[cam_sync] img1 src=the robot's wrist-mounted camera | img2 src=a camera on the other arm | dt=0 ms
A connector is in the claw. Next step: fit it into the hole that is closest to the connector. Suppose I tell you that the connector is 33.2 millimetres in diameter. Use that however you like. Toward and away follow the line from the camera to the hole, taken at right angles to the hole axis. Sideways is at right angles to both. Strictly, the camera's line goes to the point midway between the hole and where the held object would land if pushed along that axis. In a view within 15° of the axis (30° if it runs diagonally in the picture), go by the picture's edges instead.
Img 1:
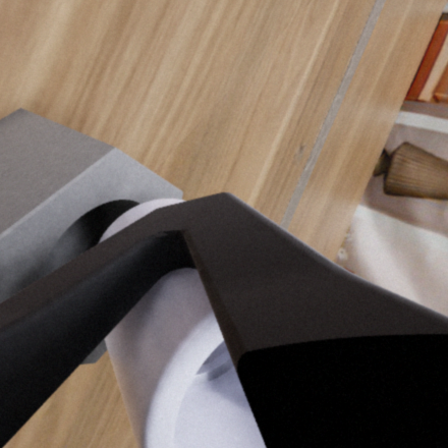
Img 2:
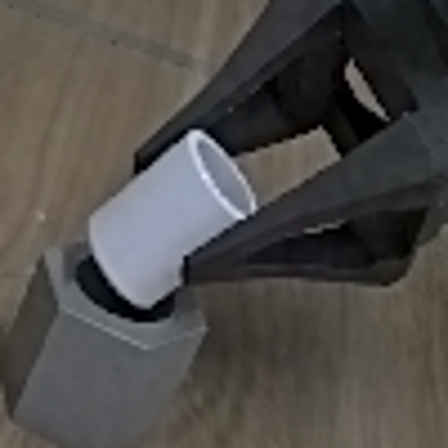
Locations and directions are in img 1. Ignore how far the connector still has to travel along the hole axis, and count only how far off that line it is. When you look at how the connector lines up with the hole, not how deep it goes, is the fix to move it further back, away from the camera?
No
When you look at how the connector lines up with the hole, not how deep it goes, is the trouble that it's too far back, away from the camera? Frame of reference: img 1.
Yes
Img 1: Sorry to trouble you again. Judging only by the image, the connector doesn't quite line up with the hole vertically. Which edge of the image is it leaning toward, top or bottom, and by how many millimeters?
Top, 8 mm
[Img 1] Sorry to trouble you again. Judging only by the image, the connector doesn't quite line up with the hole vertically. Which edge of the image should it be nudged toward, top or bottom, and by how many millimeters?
Bottom, 8 mm
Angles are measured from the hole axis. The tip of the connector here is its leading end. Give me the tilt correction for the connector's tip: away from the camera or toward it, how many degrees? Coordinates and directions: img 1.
Toward the camera, 27.6°
